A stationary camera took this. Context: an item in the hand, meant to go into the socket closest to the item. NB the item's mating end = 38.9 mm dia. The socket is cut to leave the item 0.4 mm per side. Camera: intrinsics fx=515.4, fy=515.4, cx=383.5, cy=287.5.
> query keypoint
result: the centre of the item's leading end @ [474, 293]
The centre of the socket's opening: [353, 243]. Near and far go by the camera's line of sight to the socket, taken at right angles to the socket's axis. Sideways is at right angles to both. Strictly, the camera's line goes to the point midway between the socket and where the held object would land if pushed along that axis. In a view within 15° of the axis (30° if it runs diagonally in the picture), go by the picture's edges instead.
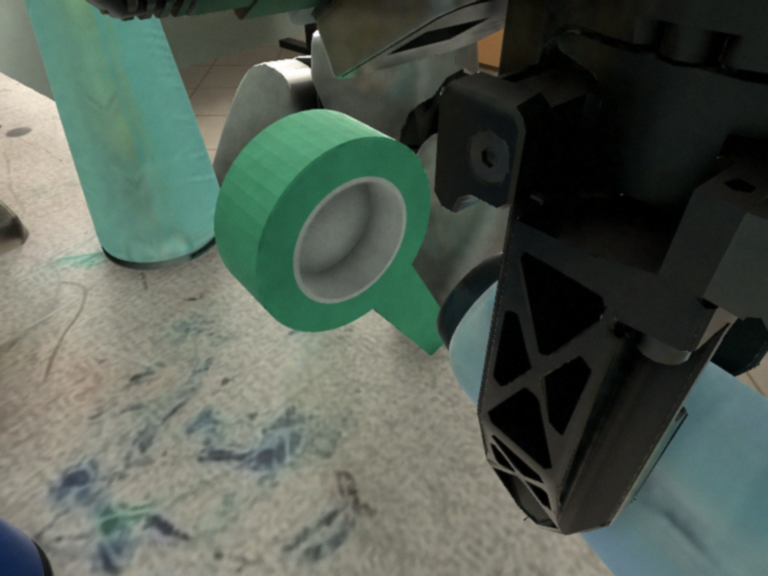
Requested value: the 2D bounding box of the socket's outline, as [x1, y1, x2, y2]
[298, 181, 402, 299]
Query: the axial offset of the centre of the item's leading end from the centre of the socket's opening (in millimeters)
42.3 mm
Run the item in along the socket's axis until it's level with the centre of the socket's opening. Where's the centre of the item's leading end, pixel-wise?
[373, 224]
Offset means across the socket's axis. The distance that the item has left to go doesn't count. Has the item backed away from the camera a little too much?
Yes
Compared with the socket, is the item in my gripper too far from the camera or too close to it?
It's too far from the camera.
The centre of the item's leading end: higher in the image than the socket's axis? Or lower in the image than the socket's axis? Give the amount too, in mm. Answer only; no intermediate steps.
higher, 8.2 mm
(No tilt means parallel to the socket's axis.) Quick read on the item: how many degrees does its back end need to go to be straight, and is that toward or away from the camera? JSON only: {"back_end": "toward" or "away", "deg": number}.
{"back_end": "toward", "deg": 6}
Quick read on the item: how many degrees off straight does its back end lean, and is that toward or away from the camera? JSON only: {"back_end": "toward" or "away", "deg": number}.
{"back_end": "away", "deg": 6}
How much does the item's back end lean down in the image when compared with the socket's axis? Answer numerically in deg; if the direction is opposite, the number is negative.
7
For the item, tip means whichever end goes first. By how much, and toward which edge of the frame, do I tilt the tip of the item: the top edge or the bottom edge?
7° toward the bottom edge
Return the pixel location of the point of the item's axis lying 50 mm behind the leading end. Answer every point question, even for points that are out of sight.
[638, 441]
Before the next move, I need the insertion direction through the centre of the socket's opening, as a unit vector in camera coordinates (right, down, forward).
[-0.64, -0.50, 0.58]
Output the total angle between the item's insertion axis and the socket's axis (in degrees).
9 degrees
